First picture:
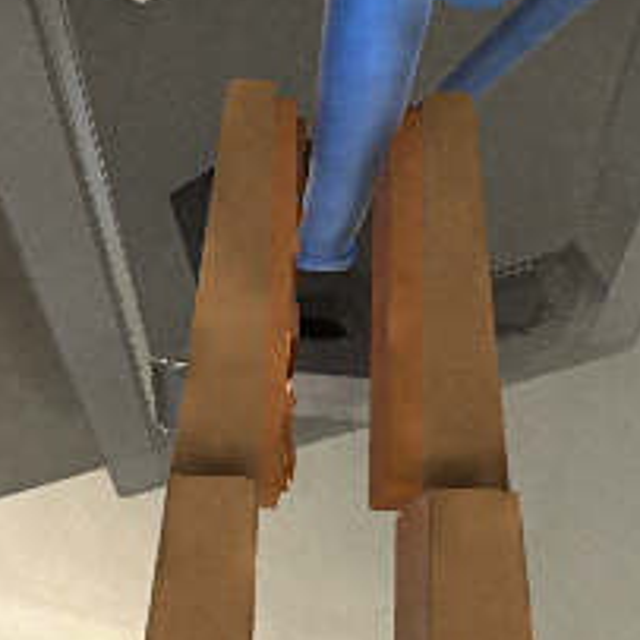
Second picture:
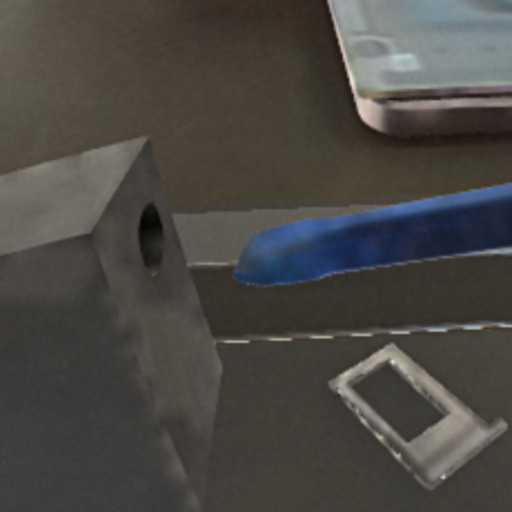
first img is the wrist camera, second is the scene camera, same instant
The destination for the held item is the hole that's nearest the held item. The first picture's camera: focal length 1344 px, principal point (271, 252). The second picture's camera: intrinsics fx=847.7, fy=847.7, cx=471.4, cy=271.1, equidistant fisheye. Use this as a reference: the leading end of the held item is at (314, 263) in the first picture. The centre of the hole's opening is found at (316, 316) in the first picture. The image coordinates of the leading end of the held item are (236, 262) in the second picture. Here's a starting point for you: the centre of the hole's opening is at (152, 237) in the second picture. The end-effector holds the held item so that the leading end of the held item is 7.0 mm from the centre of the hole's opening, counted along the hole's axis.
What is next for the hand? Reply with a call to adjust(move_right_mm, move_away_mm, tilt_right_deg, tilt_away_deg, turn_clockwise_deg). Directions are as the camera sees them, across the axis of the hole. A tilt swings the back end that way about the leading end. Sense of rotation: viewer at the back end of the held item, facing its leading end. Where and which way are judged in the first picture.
adjust(1.4, -4.6, -1, -1, 0)
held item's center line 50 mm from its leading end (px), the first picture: (356, 87)
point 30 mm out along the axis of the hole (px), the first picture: (331, 245)
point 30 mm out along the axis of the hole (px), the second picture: (464, 168)
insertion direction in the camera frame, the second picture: [-0.97, 0.21, -0.08]
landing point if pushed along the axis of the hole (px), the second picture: (168, 277)
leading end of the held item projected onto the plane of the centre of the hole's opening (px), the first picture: (312, 279)
